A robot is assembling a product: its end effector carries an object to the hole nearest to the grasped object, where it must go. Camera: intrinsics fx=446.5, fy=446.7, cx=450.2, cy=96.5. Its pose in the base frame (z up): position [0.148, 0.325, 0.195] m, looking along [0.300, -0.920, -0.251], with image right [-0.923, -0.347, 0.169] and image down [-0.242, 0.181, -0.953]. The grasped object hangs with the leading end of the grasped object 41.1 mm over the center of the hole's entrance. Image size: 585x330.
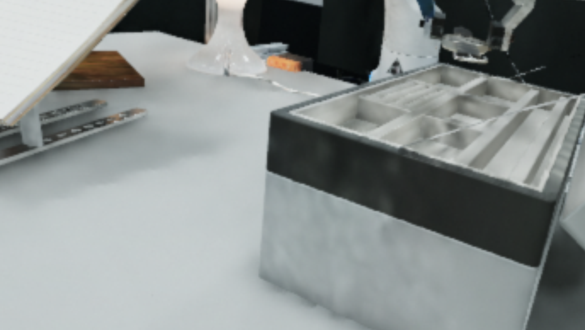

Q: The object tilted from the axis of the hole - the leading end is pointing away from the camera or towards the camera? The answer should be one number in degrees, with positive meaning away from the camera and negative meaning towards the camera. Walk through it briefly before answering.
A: If it were straight, the object would be seen about 82° from end-on
It's seen about 80° from end-on
Its top leans 82 - 80 = 2° towards the camera, so its leading end points away from the camera
Answer: 2

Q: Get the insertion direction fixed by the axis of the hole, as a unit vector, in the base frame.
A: [0.00, 0.00, -1.00]

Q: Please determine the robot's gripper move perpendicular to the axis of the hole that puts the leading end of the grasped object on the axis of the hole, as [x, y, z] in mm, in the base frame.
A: [-16.1, 3.8, 0.0]

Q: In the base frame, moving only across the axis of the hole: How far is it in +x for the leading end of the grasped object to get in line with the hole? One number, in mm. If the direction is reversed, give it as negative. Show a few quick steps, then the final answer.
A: Move right ≈ 14.4 mm, along [-0.96, -0.28, 0.00]
Move away from the camera ≈ -8.1 mm, along [0.28, -0.96, 0.00]
x: 14.4 × -0.96 + -8.1 × 0.28 = -16.1 mm
Answer: -16.1

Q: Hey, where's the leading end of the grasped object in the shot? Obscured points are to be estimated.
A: (463, 49)

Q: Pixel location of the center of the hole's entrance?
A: (472, 108)

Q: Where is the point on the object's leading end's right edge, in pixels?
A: (486, 53)

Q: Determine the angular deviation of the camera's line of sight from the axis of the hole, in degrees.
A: 74 deg

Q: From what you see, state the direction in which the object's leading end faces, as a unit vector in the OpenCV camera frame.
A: [-0.16, 0.95, 0.27]

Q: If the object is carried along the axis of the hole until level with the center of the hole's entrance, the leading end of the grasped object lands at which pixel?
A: (454, 102)

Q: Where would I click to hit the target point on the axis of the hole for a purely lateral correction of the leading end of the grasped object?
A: (482, 55)
